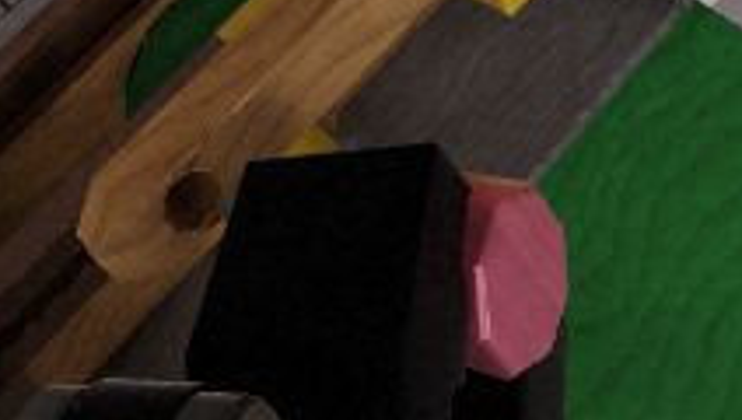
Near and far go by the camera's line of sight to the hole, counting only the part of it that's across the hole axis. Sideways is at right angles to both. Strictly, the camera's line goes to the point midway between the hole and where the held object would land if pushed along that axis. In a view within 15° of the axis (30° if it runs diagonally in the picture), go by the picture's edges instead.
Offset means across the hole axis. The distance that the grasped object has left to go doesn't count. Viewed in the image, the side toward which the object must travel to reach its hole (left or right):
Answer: Left

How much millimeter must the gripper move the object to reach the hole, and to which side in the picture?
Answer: 1.7 mm to the left

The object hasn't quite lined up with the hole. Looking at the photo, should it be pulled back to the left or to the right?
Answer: It should be pulled back to the left.

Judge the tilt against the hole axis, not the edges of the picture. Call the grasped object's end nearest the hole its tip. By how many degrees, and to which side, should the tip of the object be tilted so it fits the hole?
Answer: 23.7° to the right

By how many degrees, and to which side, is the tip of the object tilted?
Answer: 23.7° to the left
